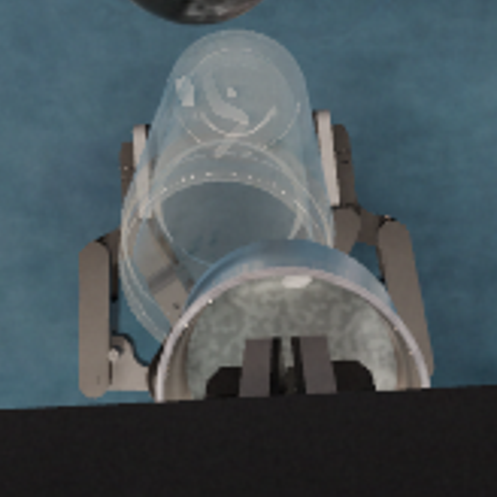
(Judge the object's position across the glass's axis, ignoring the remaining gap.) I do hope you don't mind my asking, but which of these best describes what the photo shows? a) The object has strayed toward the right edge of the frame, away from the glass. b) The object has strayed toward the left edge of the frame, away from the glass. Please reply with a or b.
a
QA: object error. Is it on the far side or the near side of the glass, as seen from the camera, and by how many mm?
Near side, 18.0 mm
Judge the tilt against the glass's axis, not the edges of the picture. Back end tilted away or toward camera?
toward
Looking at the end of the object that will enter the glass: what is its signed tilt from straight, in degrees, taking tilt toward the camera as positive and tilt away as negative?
-6.0°
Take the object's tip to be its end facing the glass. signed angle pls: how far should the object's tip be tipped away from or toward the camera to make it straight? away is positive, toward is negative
-6.0°
